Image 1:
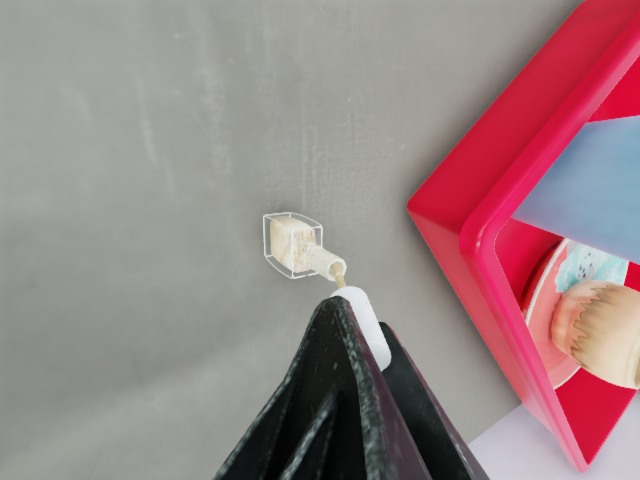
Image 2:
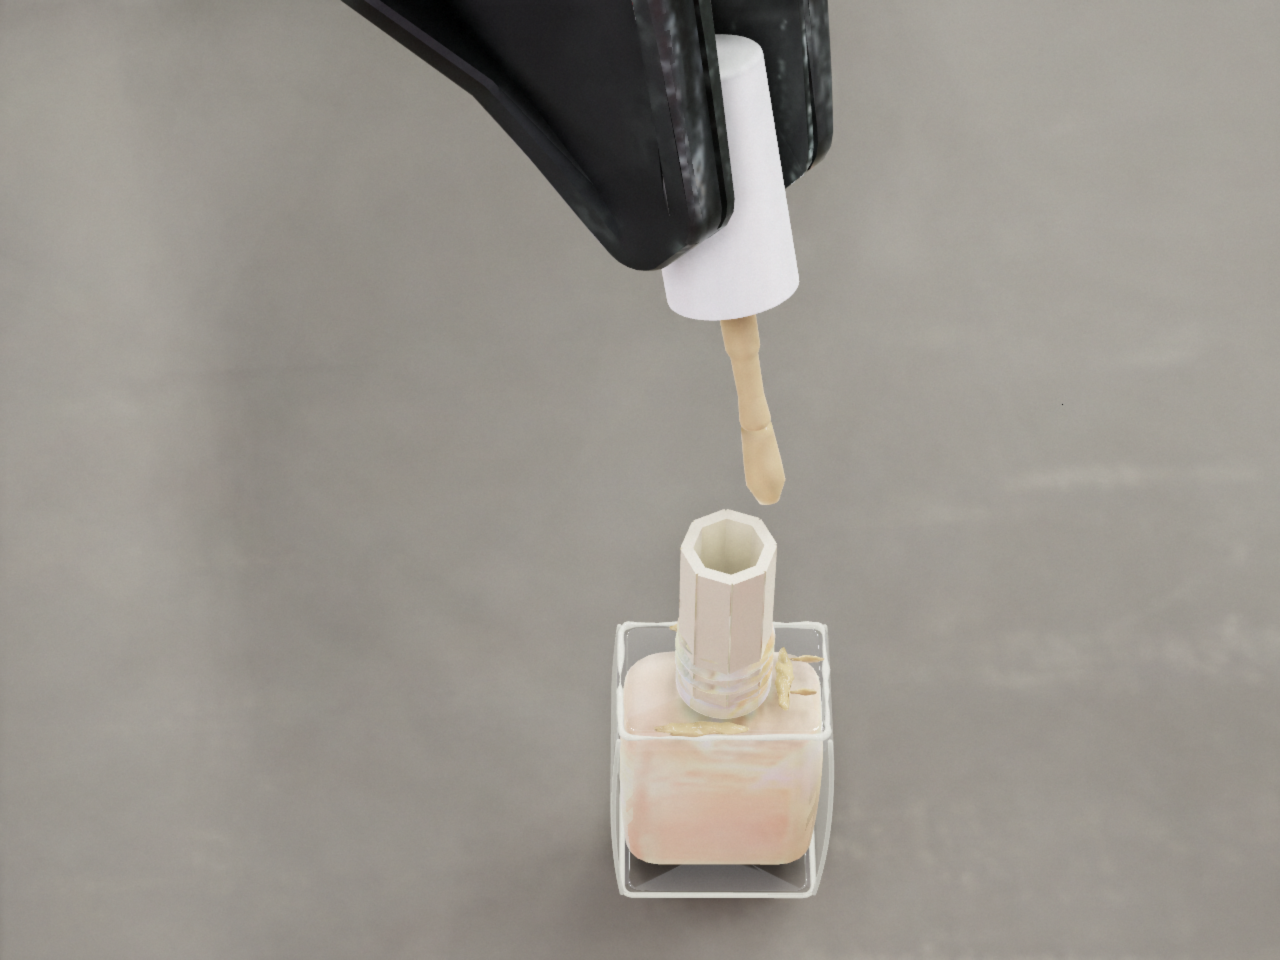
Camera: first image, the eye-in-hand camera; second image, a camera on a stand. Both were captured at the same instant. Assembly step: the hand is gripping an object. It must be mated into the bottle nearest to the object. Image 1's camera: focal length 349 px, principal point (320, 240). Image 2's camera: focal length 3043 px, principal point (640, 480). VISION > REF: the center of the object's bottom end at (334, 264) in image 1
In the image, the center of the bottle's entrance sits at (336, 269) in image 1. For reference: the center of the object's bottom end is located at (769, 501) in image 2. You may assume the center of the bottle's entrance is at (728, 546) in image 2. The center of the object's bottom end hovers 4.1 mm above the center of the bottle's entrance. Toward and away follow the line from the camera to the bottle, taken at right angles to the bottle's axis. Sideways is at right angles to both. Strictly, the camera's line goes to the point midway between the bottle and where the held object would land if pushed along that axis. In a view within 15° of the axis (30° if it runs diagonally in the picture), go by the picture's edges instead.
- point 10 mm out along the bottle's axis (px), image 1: (349, 277)
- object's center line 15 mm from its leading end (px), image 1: (341, 284)
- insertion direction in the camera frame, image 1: [-0.51, -0.26, 0.82]
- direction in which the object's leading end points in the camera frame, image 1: [-0.13, -0.46, 0.88]
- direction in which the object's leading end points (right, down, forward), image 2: [0.17, 0.87, 0.46]
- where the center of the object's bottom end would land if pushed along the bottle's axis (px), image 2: (767, 522)
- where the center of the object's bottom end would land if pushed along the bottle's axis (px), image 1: (329, 261)
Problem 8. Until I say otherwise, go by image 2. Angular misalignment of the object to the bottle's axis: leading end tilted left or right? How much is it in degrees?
11° right
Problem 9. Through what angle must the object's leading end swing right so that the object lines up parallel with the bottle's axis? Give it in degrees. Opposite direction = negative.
-11
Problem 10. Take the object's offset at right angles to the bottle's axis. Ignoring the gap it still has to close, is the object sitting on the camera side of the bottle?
No
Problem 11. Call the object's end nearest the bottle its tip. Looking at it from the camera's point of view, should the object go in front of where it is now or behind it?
front
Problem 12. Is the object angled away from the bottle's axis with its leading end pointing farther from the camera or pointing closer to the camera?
closer
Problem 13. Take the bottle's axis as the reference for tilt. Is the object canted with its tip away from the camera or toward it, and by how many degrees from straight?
Tip toward the camera, 22°
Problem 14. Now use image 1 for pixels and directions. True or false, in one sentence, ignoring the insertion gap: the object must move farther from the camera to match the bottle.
True, it must move farther from the camera.
